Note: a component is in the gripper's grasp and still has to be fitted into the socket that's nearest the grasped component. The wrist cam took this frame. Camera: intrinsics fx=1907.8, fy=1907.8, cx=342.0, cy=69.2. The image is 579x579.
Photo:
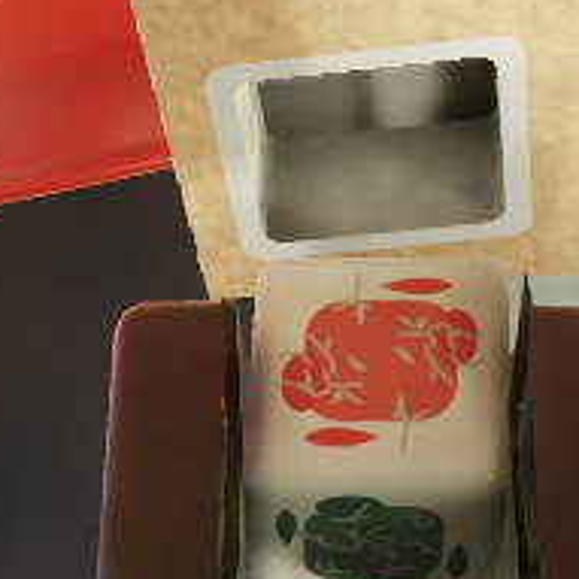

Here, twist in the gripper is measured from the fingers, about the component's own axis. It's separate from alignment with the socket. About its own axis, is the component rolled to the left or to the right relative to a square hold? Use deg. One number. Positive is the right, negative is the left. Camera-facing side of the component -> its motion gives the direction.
0
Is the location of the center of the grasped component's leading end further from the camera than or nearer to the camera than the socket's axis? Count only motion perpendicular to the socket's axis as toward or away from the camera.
Further
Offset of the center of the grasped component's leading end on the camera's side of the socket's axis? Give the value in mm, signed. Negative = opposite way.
-6
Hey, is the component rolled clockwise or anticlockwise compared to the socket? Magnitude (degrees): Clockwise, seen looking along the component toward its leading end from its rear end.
Clockwise, 7 degrees
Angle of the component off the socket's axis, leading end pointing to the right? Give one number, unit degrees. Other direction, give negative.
1
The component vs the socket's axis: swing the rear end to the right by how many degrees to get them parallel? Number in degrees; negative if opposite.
1
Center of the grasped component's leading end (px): (379, 322)
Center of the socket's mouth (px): (375, 155)
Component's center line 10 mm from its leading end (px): (379, 456)
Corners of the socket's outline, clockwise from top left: (229, 77), (497, 56), (507, 226), (265, 243)
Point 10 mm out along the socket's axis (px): (378, 276)
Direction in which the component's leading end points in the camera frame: [0.01, -0.75, 0.66]
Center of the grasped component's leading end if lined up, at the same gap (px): (378, 271)
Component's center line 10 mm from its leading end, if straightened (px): (383, 455)
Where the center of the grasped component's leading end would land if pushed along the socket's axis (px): (376, 207)
